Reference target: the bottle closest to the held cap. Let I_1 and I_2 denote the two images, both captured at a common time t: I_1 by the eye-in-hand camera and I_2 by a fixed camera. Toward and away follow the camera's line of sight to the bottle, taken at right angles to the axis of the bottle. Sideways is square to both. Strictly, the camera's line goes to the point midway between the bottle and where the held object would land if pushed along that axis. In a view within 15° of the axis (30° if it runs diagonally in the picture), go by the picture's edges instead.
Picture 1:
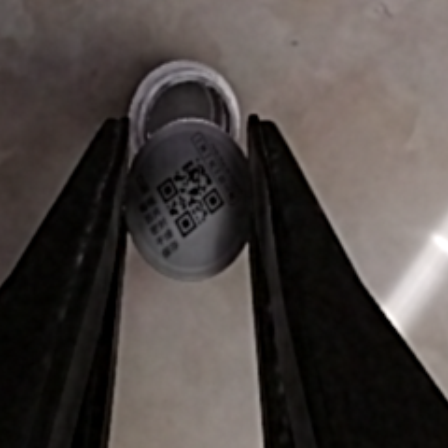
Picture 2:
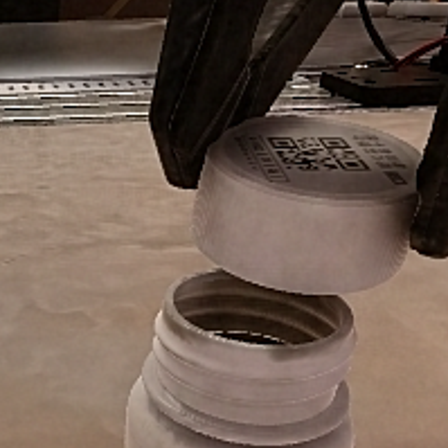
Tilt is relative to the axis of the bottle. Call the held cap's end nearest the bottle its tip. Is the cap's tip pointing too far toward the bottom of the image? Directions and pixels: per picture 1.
Yes
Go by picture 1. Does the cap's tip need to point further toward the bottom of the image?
No
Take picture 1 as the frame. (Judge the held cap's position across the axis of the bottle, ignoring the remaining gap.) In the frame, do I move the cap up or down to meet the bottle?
up
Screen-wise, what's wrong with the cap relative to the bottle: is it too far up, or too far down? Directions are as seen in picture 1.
It's too far down on the screen.
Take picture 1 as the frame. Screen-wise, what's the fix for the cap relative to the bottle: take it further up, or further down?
Take it further up on the screen.
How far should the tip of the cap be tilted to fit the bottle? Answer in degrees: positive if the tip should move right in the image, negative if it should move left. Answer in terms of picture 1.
-6°
